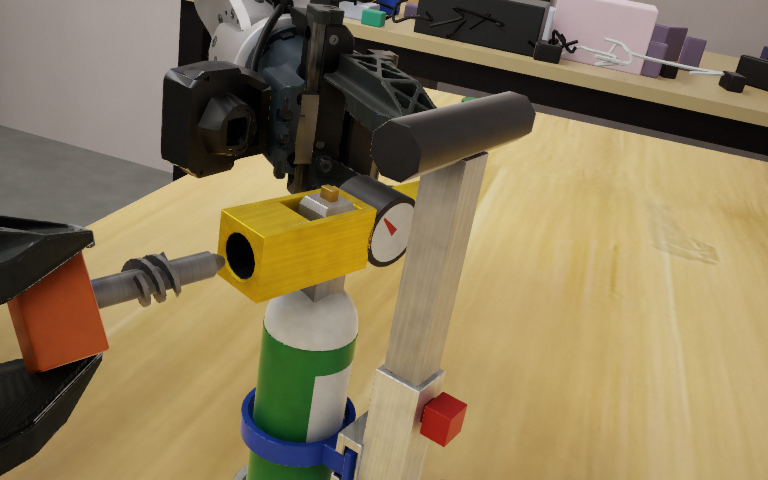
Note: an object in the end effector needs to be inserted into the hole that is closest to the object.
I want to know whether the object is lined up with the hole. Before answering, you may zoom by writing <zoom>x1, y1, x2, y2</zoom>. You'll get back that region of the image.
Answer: <zoom>100, 110, 320, 330</zoom>
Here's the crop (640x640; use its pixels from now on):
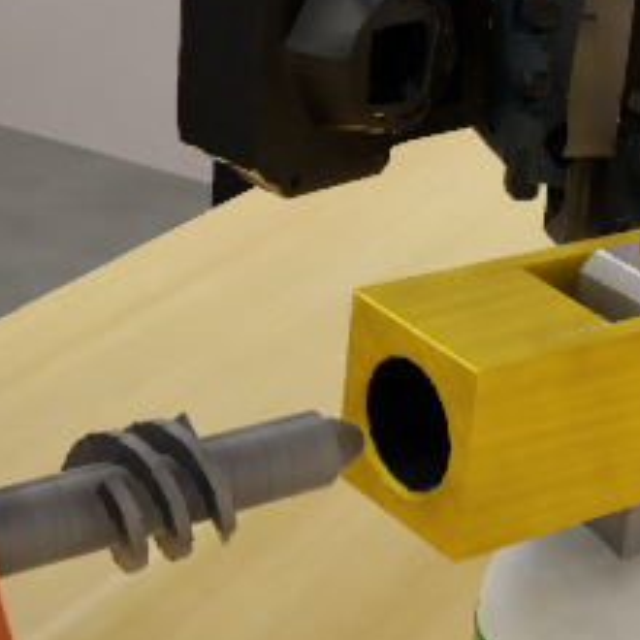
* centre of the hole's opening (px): (403, 425)
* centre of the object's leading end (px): (359, 437)
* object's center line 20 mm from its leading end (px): (154, 491)
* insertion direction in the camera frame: [0.69, -0.21, 0.69]
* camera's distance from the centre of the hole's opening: 20.3 cm
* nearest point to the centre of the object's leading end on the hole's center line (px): (348, 440)
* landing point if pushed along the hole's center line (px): (415, 422)
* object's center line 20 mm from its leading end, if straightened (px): (157, 493)

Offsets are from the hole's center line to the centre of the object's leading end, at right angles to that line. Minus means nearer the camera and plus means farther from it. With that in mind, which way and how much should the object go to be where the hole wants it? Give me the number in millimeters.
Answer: +1.9 mm
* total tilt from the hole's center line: 1 degree
